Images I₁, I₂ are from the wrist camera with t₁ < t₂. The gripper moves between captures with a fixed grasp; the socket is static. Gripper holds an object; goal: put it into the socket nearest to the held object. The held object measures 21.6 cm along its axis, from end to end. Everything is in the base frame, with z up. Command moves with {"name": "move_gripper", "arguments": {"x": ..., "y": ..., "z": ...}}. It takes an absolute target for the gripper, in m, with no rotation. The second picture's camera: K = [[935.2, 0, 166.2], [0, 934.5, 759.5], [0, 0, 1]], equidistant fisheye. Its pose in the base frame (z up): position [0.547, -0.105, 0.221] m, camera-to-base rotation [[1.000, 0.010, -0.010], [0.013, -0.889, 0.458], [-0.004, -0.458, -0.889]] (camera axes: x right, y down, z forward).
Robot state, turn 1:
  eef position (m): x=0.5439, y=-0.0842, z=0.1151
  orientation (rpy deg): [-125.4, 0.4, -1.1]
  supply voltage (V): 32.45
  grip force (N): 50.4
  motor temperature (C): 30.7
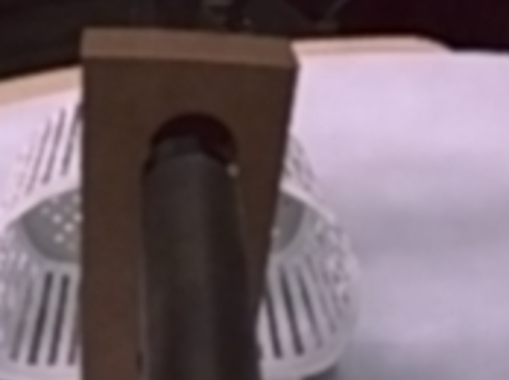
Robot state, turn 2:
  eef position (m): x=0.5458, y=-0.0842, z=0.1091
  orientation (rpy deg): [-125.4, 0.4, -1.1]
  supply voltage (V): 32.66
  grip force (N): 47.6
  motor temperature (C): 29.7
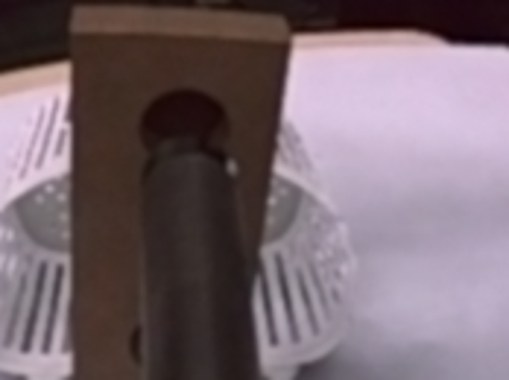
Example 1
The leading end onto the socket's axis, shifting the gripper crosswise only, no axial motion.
{"name": "move_gripper", "arguments": {"x": 0.5465, "y": -0.0842, "z": 0.1069}}
